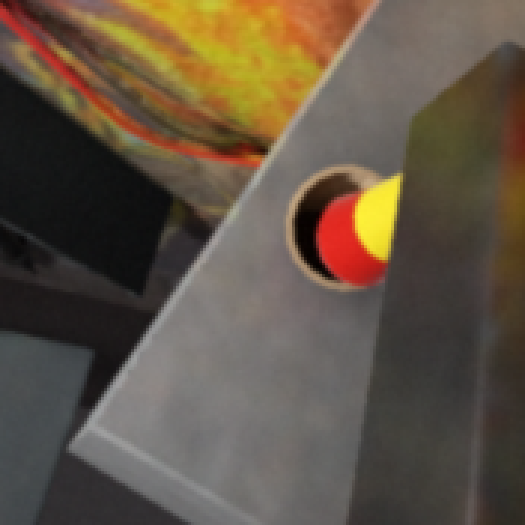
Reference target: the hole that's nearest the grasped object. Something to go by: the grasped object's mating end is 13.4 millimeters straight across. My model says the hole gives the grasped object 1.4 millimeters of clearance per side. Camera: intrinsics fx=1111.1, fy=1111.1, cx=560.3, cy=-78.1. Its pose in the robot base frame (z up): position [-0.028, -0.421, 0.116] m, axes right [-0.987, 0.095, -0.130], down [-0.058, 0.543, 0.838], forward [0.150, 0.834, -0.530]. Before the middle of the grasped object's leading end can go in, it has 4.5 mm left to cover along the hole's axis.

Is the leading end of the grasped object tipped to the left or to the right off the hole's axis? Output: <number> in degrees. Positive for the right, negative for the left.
-16

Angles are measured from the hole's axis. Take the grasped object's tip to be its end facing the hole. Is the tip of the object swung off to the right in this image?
No.

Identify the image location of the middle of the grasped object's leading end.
(353, 243)

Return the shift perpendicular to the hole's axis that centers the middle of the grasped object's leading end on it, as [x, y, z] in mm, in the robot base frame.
[0.3, -0.2, -3.5]

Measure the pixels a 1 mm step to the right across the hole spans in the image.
6.6

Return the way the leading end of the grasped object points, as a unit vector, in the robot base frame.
[0.70, 0.70, 0.18]

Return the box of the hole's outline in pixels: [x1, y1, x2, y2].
[293, 172, 400, 283]

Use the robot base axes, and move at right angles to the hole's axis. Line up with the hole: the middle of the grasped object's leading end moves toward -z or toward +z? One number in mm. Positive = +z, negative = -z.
-3

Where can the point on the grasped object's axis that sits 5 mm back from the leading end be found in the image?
(372, 232)

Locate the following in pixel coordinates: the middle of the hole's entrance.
(348, 226)

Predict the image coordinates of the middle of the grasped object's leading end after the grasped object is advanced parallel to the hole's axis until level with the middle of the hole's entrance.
(344, 250)

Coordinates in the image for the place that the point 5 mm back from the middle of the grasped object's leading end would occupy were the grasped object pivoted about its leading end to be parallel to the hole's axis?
(362, 236)

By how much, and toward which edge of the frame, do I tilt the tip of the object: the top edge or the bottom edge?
8° toward the top edge

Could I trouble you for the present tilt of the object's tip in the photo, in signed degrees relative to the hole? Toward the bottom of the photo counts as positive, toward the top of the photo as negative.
+8°

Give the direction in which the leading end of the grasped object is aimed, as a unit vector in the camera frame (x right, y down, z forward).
[-0.64, 0.49, 0.59]

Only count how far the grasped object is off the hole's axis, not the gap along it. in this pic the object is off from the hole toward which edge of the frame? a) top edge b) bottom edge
b

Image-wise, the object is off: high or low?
Low

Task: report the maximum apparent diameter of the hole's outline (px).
111

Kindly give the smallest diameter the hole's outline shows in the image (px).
107

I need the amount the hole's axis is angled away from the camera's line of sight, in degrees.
19
